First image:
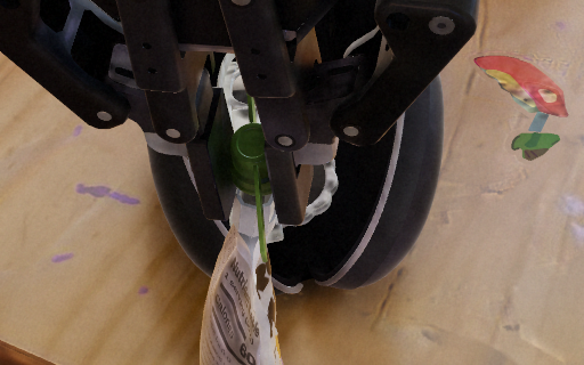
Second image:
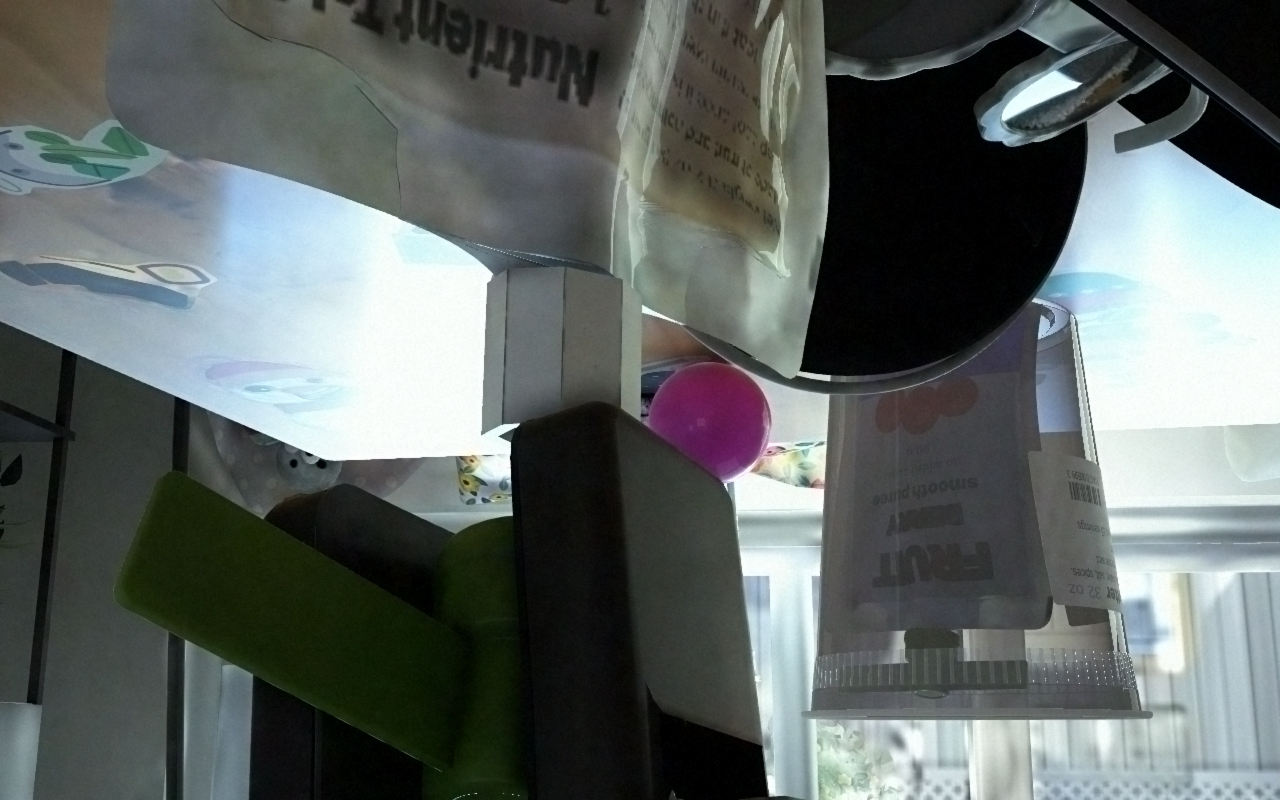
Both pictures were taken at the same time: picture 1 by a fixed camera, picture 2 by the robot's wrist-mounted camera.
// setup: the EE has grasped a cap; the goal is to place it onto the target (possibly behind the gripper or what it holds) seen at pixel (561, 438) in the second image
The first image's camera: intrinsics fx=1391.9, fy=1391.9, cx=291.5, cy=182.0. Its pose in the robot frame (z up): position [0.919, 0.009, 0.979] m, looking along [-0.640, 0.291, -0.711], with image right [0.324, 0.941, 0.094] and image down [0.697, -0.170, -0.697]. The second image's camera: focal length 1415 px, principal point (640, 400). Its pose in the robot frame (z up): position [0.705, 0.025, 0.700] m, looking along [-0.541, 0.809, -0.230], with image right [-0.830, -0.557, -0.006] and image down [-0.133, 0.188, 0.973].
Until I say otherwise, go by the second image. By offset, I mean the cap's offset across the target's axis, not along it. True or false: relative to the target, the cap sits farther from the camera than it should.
True
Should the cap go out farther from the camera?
No
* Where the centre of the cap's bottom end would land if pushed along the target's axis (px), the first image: (257, 193)
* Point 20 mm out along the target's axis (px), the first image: (260, 146)
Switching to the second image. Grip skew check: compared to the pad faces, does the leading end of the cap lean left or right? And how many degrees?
Right, 4.8 deg
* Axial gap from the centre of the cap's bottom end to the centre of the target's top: 11 mm
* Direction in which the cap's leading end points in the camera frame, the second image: [0.12, -0.78, 0.61]
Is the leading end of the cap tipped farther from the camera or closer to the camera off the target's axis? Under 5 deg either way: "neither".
Farther
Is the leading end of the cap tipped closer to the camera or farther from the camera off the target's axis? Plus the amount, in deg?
Farther, 24.5 deg
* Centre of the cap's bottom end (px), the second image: (554, 575)
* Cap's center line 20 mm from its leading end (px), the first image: (253, 142)
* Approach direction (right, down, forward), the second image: [0.01, -0.97, 0.23]
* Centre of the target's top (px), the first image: (255, 194)
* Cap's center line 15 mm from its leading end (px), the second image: (520, 754)
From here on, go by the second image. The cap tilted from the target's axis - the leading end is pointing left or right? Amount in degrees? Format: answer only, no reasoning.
Right, 8.3 deg
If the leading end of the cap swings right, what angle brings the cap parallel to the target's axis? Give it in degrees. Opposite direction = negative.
-8.3
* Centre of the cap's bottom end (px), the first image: (260, 168)
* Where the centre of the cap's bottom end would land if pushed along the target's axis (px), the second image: (557, 440)
